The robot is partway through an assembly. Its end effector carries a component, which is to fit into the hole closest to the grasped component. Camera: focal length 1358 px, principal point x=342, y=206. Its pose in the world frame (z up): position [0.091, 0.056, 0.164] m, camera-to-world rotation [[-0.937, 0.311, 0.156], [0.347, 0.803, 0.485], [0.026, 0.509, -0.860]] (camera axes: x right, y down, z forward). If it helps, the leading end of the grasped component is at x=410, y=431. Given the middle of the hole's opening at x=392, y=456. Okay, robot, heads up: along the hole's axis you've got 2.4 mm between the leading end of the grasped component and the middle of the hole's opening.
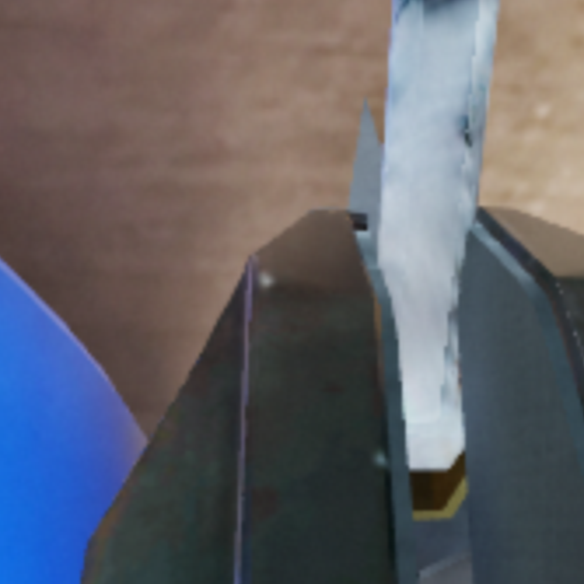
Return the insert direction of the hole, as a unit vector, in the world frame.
[0.31, 0.95, 0.00]
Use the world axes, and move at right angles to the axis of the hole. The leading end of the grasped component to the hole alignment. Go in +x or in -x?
+x
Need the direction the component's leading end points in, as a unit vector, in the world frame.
[0.38, 0.92, -0.03]
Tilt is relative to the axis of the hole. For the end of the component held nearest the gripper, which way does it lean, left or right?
right
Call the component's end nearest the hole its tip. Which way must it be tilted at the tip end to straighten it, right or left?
right
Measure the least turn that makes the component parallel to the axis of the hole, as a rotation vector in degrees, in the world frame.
[2, -1, 5]
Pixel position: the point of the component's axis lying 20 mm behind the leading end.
x=426, y=240
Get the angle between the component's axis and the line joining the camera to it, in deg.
49
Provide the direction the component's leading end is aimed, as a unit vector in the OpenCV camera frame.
[-0.04, 0.85, 0.53]
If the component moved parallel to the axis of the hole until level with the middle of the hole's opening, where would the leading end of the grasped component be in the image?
x=411, y=453
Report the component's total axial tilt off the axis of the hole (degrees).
5
